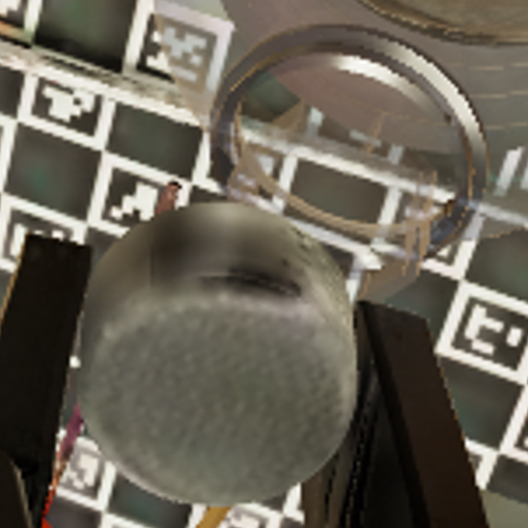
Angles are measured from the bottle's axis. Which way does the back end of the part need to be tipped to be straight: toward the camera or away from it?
The back end needs to be tipped away from the camera.

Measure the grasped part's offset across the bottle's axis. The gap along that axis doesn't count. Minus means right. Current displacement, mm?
5.9 mm

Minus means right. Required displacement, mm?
-5.9 mm

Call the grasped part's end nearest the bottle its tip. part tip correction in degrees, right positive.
14
